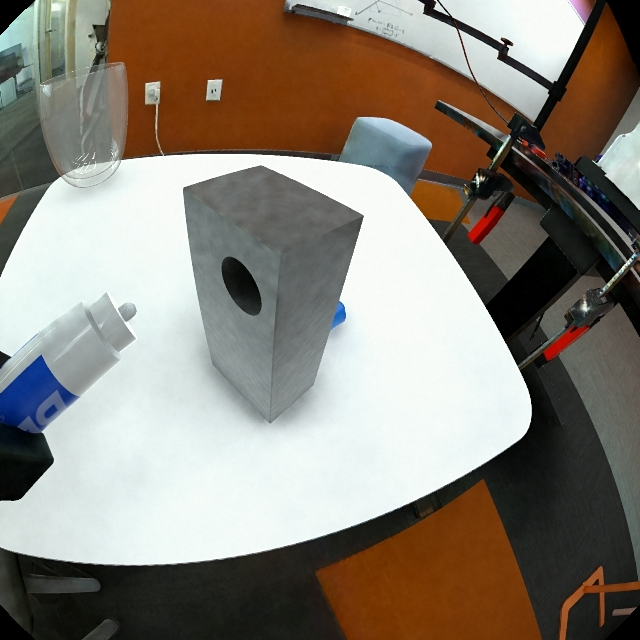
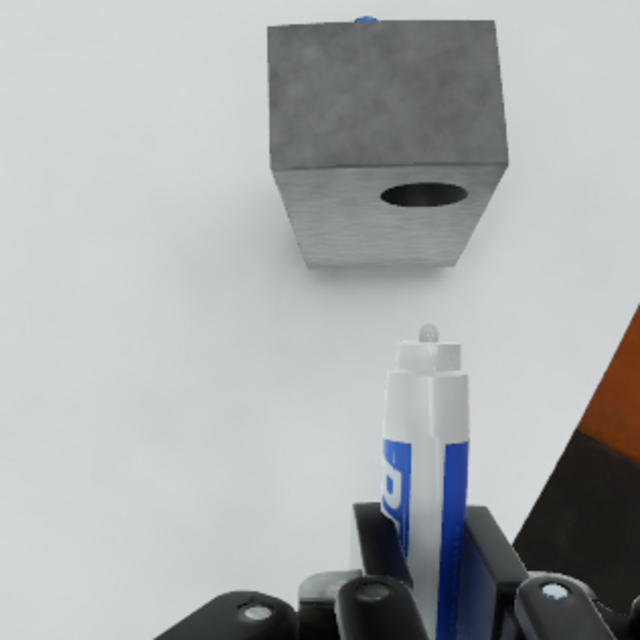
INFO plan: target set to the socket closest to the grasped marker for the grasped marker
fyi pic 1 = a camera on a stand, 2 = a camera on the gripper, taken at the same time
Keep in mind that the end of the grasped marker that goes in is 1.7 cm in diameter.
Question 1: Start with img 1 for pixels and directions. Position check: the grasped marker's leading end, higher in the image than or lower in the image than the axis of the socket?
higher
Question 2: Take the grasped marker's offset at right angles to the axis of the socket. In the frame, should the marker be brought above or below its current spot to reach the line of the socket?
Below
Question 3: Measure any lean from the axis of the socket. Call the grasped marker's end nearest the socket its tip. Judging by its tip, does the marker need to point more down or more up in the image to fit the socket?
down
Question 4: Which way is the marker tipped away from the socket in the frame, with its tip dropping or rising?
rising
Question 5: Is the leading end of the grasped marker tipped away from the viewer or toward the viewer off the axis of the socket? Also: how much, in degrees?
toward, 8°
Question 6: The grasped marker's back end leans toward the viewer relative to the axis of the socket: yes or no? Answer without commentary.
no
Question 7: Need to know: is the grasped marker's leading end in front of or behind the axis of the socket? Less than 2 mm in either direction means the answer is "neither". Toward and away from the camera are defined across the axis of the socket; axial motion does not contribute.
in front
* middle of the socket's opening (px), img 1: (240, 286)
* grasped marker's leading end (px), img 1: (135, 305)
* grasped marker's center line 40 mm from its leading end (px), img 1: (12, 407)
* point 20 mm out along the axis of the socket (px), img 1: (179, 322)
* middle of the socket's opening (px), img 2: (424, 195)
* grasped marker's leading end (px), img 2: (429, 323)
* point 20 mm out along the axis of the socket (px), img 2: (428, 288)
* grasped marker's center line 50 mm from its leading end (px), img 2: (421, 574)
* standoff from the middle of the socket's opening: 29 mm
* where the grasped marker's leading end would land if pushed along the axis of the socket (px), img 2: (422, 179)
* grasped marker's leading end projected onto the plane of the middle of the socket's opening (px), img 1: (236, 251)
